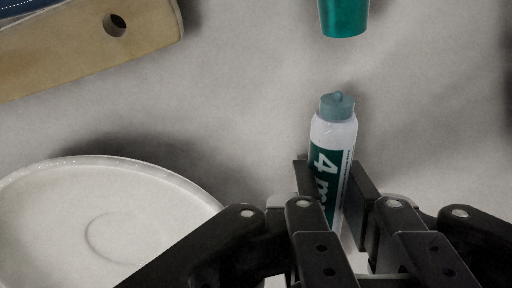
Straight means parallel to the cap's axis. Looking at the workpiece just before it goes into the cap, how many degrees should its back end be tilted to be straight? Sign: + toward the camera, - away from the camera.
-5°
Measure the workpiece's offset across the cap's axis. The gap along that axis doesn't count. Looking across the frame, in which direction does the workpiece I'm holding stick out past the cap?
To the left.
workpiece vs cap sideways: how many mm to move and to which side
2.4 mm, right
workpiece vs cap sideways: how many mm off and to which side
2.4 mm, left
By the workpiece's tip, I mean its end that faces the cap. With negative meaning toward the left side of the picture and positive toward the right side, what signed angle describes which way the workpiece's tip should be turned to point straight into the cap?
-8°
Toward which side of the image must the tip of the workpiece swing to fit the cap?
Left
